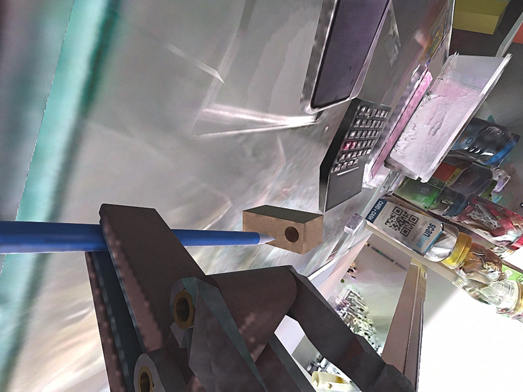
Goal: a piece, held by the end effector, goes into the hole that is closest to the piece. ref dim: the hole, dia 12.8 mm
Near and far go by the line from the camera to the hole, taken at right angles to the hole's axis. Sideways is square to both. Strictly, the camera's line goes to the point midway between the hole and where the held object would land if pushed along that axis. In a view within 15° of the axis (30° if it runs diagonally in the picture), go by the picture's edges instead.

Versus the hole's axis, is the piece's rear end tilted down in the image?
No
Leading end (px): (275, 238)
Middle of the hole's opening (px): (291, 234)
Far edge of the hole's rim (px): (285, 237)
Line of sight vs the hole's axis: 36°
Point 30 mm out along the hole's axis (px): (268, 245)
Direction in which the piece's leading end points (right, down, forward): [0.65, 0.13, 0.75]
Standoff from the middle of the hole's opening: 21 mm
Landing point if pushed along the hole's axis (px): (291, 231)
